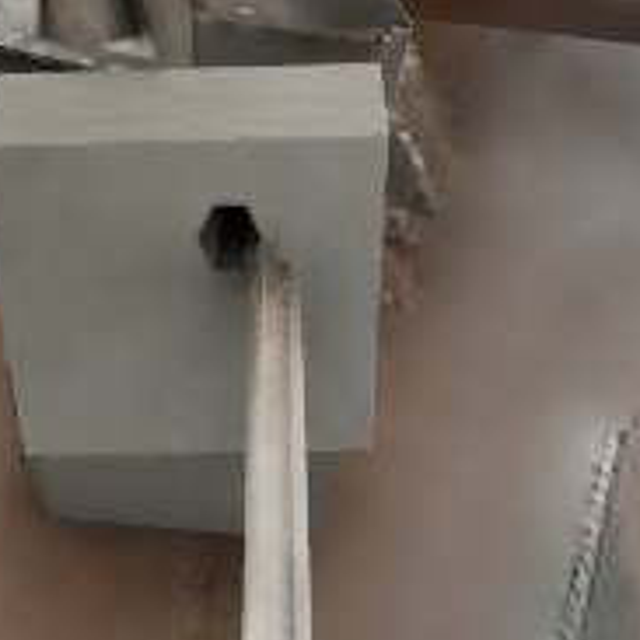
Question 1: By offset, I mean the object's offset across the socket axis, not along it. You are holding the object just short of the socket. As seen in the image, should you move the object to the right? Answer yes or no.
No
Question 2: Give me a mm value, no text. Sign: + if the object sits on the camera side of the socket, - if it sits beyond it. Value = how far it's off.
-3
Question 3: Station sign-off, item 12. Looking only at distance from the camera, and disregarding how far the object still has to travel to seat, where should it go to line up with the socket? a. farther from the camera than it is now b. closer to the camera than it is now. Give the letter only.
b
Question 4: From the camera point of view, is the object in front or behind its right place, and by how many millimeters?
Behind, 3 mm
